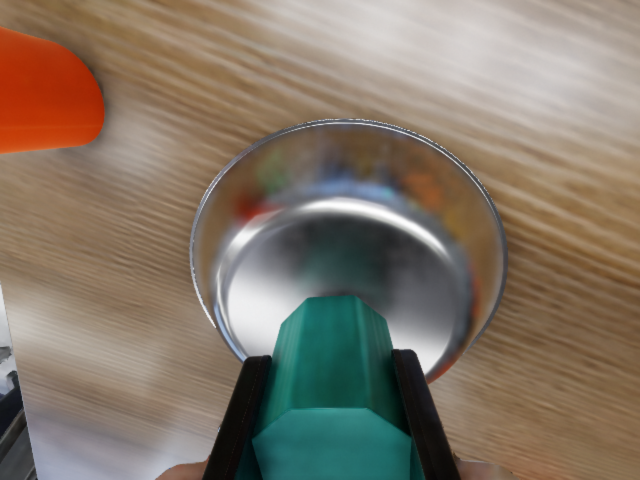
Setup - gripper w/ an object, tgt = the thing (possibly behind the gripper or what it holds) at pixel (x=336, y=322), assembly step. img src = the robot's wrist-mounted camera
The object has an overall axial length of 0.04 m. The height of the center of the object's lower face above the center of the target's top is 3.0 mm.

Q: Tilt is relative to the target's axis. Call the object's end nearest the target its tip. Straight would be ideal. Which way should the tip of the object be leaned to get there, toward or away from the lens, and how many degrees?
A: Toward the lens, 1.8°

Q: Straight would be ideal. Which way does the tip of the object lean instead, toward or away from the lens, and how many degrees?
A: Away from the lens, 1.8°

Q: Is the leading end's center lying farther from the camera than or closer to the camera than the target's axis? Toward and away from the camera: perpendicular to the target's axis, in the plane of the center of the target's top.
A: farther

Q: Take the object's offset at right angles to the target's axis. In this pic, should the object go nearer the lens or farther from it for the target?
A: Nearer
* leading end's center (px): (334, 338)
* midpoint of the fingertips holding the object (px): (332, 371)
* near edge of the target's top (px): (346, 201)
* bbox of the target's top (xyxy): [215, 202, 469, 406]
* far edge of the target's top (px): (330, 405)
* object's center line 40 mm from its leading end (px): (333, 463)
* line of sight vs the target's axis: 40.5°
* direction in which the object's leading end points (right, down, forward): [0.05, -0.38, 0.92]
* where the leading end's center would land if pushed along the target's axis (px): (334, 333)
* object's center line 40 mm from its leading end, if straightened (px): (324, 465)
